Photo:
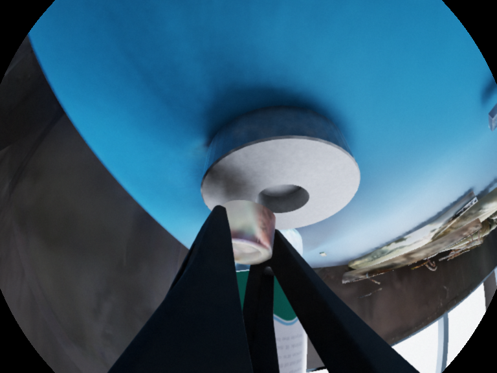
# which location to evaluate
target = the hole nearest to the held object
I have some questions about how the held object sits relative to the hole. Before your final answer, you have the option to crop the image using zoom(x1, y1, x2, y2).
zoom(130, 140, 350, 360)
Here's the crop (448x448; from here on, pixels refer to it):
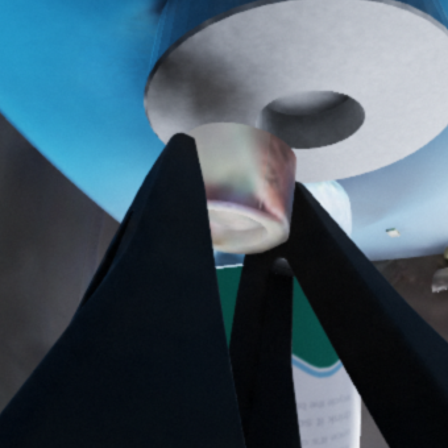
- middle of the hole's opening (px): [310, 123]
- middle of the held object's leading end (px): [238, 157]
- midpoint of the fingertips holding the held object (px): [226, 179]
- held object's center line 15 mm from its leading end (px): [224, 232]
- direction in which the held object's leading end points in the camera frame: [0.16, -0.75, 0.65]
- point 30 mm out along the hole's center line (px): [321, 272]
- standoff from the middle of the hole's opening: 8 mm
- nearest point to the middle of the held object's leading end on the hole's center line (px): [313, 160]
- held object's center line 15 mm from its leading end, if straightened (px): [237, 235]
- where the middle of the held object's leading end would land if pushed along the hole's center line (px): [239, 120]
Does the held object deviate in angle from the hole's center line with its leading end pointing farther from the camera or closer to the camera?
farther
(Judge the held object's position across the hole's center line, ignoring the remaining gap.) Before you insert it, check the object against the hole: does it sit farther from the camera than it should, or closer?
Closer
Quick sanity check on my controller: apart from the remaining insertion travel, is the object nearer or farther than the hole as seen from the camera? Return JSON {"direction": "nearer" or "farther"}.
{"direction": "nearer"}
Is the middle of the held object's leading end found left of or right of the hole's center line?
left
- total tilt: 10°
